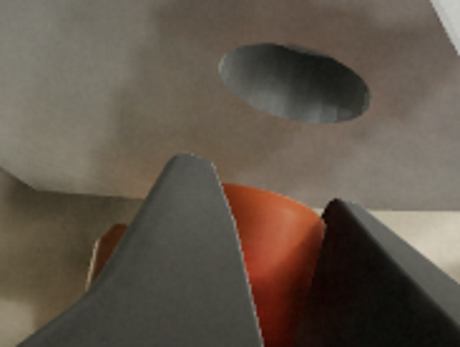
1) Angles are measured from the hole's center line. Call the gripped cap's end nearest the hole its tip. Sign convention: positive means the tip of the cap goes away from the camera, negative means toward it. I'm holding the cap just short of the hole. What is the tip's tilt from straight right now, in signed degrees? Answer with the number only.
-5

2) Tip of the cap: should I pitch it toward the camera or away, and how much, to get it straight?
Away, 5°

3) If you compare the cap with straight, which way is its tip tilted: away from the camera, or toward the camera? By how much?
Toward the camera, 5 degrees

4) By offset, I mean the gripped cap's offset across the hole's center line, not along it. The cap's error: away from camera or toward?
Away from the camera.

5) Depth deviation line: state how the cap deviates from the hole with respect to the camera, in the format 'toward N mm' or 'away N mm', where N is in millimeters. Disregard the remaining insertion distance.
away 3 mm
